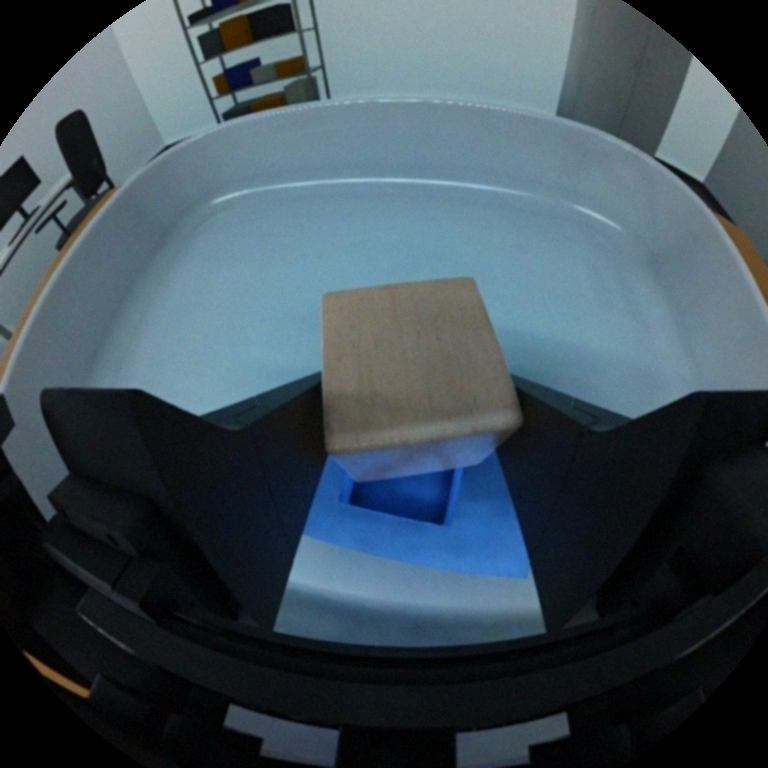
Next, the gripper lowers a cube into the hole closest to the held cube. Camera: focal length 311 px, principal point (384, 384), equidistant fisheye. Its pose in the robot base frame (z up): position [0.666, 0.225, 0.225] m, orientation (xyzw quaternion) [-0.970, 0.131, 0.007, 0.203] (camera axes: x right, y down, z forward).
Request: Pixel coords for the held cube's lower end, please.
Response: (409, 413)
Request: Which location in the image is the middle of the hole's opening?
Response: (406, 460)
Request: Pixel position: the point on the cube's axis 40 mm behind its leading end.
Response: (412, 358)
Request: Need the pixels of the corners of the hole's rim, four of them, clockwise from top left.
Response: (366, 395), (471, 416), (451, 528), (337, 503)
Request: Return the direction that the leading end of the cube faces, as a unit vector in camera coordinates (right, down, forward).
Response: [0.05, 0.44, 0.90]
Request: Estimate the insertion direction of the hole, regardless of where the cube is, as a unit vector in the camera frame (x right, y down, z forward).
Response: [0.07, 0.39, 0.92]
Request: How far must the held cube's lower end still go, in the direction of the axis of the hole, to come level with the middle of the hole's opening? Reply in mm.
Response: Unclear from nearly end-on: probably 22 to 37 mm. A look from the side would help.
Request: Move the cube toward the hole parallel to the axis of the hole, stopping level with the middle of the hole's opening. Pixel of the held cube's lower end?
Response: (408, 431)
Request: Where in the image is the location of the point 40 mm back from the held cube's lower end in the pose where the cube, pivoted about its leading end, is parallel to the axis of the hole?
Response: (410, 365)
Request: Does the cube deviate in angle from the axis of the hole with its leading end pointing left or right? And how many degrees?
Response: Left, 0.9 deg
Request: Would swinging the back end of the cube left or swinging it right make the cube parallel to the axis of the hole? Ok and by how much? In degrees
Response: Left, 0.9 deg
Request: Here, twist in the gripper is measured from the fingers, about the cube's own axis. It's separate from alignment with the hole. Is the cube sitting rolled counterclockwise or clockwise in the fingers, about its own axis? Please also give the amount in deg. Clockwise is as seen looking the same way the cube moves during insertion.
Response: Counterclockwise, 8.8 deg
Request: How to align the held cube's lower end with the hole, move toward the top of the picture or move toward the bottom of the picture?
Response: Down
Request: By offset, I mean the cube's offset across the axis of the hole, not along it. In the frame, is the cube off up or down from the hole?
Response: up
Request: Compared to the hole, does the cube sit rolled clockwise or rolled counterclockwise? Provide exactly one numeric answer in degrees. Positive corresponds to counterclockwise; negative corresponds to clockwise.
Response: +20.5
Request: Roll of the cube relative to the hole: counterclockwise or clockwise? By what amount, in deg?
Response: Counterclockwise, 20.5 deg
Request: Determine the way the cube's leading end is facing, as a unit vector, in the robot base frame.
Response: [-0.03, -0.04, -1.00]
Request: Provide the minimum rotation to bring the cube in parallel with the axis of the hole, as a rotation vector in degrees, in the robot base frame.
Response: [2, -2, 0]
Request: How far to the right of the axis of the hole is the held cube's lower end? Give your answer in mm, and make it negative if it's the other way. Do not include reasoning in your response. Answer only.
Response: +1.1
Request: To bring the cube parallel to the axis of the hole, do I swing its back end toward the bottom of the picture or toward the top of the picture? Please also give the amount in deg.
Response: Down, 2.7 deg
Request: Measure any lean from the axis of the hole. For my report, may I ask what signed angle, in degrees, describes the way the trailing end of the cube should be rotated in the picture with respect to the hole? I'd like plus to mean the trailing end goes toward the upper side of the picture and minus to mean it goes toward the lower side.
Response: -2.7°
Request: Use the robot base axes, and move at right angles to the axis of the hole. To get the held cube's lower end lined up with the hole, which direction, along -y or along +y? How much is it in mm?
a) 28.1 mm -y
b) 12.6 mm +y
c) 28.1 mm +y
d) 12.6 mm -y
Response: d
